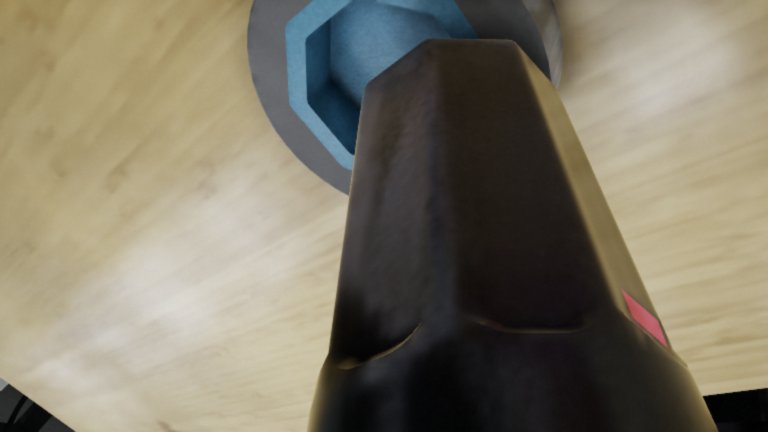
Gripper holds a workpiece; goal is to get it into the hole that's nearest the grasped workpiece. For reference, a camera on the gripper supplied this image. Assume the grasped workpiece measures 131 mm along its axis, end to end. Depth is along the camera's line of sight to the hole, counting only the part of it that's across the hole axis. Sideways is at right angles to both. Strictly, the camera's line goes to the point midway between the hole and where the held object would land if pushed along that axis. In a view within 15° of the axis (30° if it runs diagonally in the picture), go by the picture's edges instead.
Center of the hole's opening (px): [387, 93]
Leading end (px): [455, 114]
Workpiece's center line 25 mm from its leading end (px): [465, 185]
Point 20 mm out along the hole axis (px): [362, 127]
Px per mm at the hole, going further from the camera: 2.8
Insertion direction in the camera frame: [0.35, -0.63, 0.70]
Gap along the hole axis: 0.0106 m
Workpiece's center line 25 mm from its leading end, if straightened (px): [428, 166]
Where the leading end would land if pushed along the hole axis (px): [464, 95]

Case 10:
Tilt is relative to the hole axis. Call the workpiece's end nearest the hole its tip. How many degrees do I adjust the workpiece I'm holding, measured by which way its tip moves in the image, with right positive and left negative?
24°

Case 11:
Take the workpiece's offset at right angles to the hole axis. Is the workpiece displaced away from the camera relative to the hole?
No

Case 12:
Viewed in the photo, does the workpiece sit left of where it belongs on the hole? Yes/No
No

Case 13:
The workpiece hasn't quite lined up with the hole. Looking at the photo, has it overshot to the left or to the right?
It has overshot to the right.

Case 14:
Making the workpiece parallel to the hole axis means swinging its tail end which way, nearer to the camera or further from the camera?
Nearer

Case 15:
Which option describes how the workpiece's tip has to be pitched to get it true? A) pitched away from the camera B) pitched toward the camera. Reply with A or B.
A
